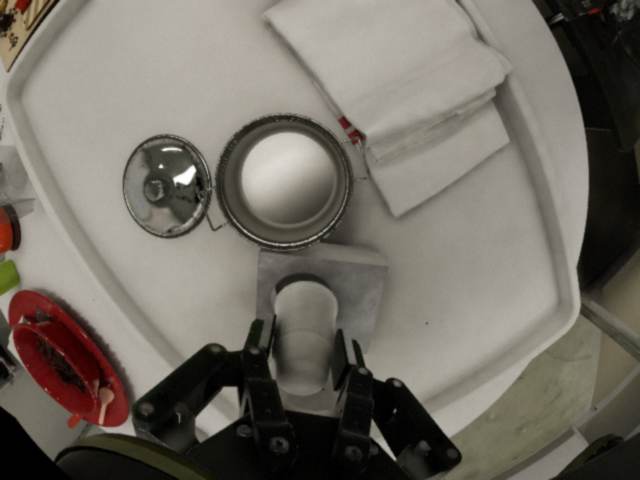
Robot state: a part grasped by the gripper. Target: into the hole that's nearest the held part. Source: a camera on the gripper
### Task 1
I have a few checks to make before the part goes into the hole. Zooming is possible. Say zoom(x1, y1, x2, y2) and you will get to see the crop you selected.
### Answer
zoom(220, 240, 400, 420)
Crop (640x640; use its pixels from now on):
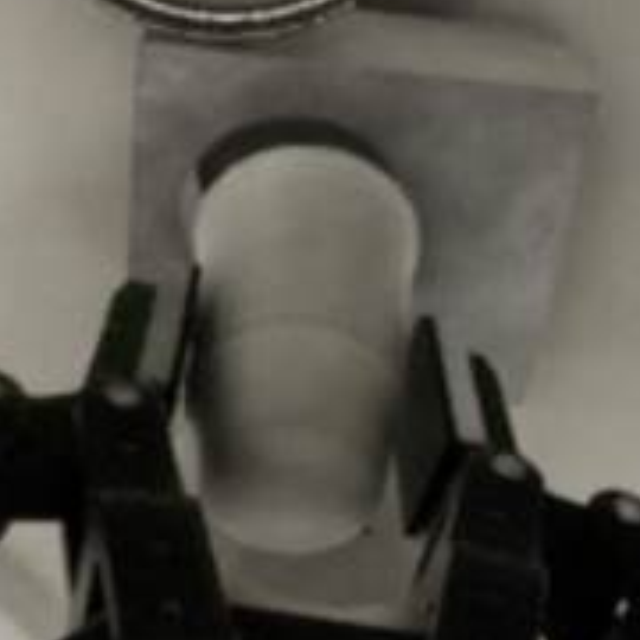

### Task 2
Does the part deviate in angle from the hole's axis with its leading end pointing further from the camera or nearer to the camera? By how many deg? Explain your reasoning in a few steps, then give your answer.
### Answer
Leading end at (306, 240)
50 mm back along its center line: (298, 413)
If it were straight, that would be at (298, 393)
The difference has a component of 21.6 px further from the camera
At about 4.62 px/mm, that's 21.6 / 4.62 = 4.7 mm
Its back end leans asin(4.7 / 50) = 5° that way, so its leading end points nearer to the camera
Answer: nearer, 5°

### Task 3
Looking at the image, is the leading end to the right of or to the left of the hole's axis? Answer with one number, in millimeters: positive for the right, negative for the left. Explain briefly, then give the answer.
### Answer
Leading end at (306, 240), hole at (293, 219)
Gap along the axis ≈ 16.5 mm
Pushed straight in, it lands at (308, 202)
Its miss has a component of 14.2 px to the right
Scale that way ≈ 4.58 px/mm
Offset = 14.2 / 4.58 = 3.1 mm
Answer: 3.1

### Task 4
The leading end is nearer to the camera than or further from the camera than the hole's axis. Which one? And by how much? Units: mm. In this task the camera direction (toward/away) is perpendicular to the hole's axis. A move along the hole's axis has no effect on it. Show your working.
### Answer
Leading end at (306, 240), hole at (293, 219)
Gap along the axis ≈ 16.5 mm
Pushed straight in, it lands at (308, 202)
Its miss has a component of 18.5 px nearer to the camera
Scale that way ≈ 3.98 px/mm
Offset = 18.5 / 3.98 = 4.6 mm
Answer: nearer, 4.6 mm

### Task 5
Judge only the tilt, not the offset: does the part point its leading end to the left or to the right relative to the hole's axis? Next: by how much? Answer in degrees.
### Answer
0°

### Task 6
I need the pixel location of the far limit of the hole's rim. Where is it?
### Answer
(287, 312)

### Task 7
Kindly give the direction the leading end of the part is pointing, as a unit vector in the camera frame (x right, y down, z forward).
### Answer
[-0.01, -0.38, 0.92]

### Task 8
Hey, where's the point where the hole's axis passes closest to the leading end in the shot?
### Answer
(289, 258)
